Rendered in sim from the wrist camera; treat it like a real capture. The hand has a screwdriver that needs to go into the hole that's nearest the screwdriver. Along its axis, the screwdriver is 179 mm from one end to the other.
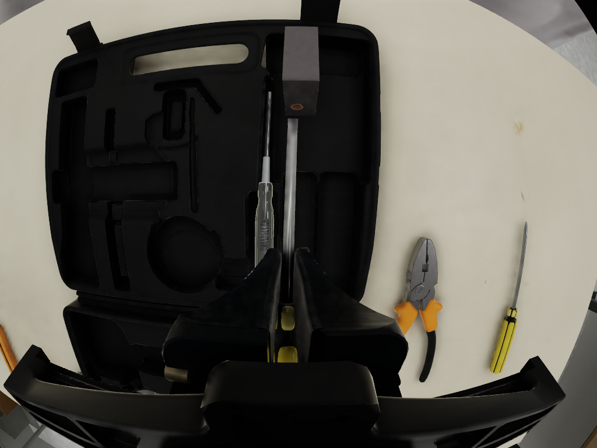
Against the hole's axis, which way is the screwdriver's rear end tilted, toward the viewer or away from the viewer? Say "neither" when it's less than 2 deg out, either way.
toward
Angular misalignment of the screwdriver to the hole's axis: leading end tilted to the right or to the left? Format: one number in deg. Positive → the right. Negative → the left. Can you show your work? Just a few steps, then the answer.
Leading end at (292, 119)
50 mm back along its center line: (289, 214)
If it were straight, that would be at (291, 215)
The difference has a component of 1.4 px to the left
At about 2.15 px/mm, that's 1.4 / 2.15 = 0.7 mm
Its rear end leans asin(0.7 / 50) = 1° that way, so its leading end points to the right
Final answer: 1
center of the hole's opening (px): (296, 107)
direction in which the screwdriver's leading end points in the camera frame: [0.03, -0.99, 0.15]
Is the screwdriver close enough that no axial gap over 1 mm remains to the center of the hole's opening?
no
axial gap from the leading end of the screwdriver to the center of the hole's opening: 7.2 mm
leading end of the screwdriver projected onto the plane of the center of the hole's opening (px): (293, 107)
